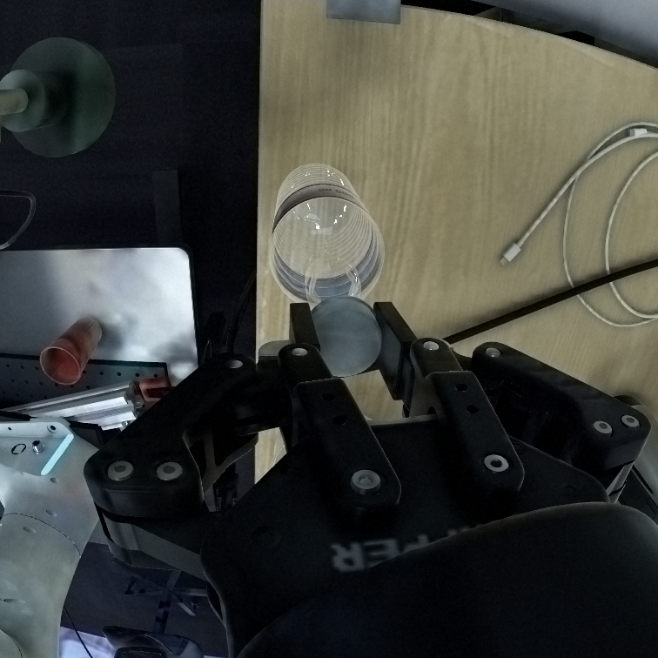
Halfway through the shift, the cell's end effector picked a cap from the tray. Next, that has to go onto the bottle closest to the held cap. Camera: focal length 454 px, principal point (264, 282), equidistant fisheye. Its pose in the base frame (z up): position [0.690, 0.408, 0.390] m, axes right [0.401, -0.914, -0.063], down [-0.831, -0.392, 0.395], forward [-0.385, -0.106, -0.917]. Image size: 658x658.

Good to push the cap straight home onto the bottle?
Not yet. Tilt the cap's tail end 5° left and 3° away from the camera, pivoting on its leading end. Then slide it straight on.

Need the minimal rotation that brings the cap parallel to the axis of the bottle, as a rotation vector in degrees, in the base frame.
[-2, -5, 0]

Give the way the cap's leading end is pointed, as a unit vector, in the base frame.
[-0.09, 0.04, -1.00]

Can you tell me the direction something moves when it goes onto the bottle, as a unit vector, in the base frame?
[0.00, 0.00, -1.00]

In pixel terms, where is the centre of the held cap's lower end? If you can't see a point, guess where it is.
(341, 330)

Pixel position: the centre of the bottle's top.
(333, 291)

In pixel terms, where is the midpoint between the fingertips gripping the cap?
(338, 325)

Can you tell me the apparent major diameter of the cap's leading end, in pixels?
77 px

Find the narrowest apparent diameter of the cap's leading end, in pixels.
67 px

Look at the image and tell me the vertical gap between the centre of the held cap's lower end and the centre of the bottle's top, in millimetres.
36 mm

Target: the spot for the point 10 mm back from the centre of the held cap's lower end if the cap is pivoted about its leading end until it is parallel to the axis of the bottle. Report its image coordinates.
(343, 344)

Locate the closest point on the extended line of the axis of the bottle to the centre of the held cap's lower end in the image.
(340, 330)

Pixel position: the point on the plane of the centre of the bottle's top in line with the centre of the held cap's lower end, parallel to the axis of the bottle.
(334, 291)
